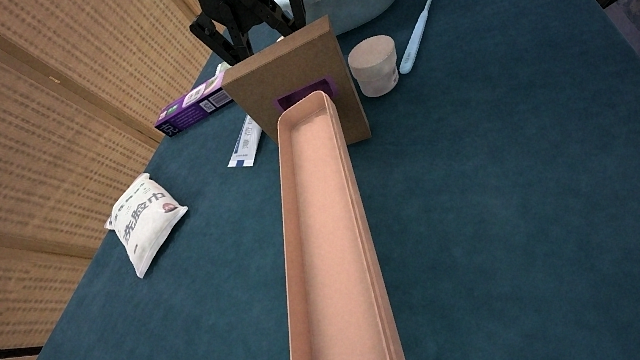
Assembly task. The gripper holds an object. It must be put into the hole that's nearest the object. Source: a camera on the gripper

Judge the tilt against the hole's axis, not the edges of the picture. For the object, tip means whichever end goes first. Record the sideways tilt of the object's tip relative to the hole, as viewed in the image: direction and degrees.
Left, 5°

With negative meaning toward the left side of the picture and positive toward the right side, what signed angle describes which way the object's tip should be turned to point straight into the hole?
+5°

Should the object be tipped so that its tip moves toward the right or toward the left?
Its tip should move toward the right.

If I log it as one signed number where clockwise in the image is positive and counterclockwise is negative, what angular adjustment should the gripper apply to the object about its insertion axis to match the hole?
8°

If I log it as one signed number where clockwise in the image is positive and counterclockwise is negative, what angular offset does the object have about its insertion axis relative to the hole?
-8°

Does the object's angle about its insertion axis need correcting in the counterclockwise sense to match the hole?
No.

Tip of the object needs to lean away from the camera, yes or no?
No

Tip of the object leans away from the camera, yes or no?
Yes

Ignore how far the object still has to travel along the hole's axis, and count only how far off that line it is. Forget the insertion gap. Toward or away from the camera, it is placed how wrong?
Too much toward the camera

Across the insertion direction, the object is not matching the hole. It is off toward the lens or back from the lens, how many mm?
Toward the lens, 4.5 mm.

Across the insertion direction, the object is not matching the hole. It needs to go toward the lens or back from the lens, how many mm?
Back from the lens, 4.5 mm.
